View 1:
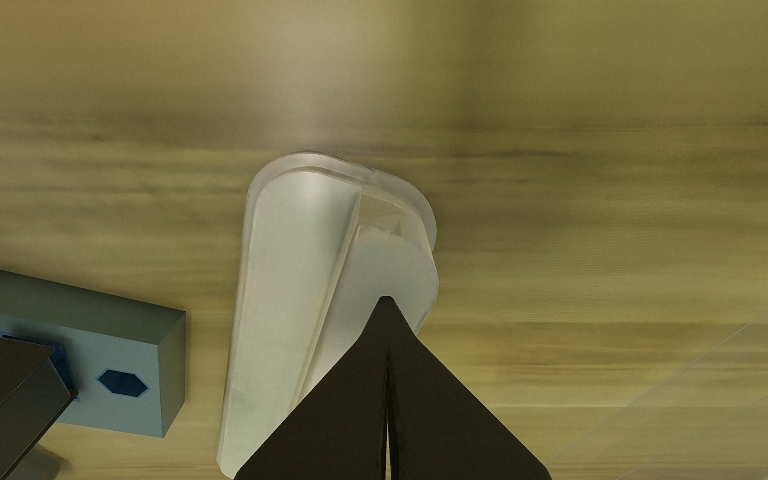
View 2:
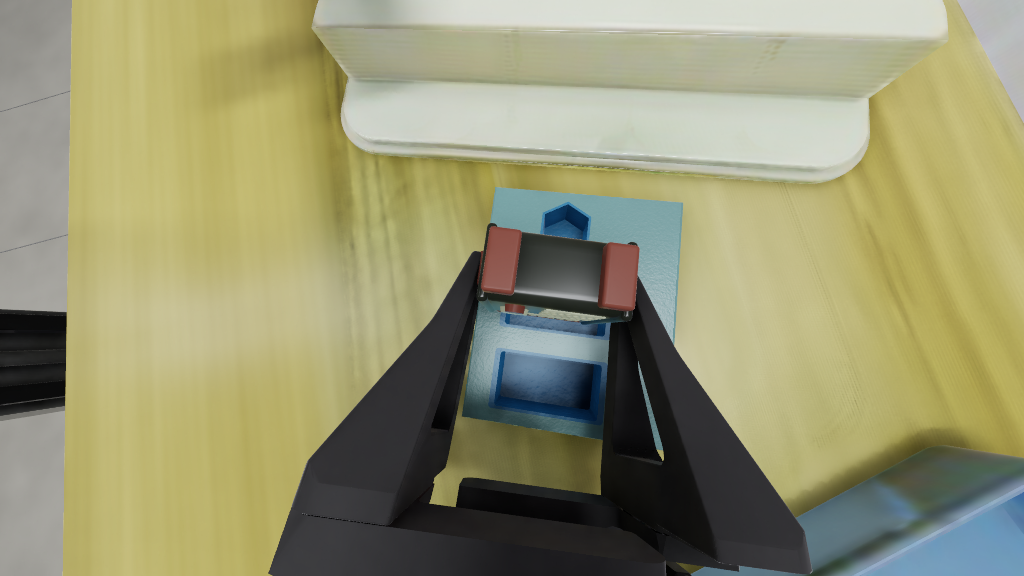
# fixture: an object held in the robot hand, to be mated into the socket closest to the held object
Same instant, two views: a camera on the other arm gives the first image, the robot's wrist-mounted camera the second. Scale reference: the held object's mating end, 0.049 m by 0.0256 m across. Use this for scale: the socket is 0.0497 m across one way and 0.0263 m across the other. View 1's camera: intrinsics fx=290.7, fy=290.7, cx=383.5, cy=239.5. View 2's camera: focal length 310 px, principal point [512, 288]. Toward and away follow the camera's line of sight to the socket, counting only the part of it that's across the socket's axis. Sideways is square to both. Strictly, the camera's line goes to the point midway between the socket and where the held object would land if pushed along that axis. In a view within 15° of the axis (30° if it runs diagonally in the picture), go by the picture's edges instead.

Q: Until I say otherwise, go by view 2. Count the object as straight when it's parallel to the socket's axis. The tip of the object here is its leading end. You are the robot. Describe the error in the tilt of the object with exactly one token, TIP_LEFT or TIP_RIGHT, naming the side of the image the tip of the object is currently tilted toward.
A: TIP_LEFT
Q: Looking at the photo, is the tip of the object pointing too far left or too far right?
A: It's pointing too far left.
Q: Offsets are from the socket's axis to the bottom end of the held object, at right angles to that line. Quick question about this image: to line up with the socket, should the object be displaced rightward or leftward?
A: It should be displaced rightward.
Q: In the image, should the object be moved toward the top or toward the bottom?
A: Bottom
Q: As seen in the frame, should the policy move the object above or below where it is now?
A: Below
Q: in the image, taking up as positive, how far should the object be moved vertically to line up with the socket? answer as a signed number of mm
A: -5.3 mm
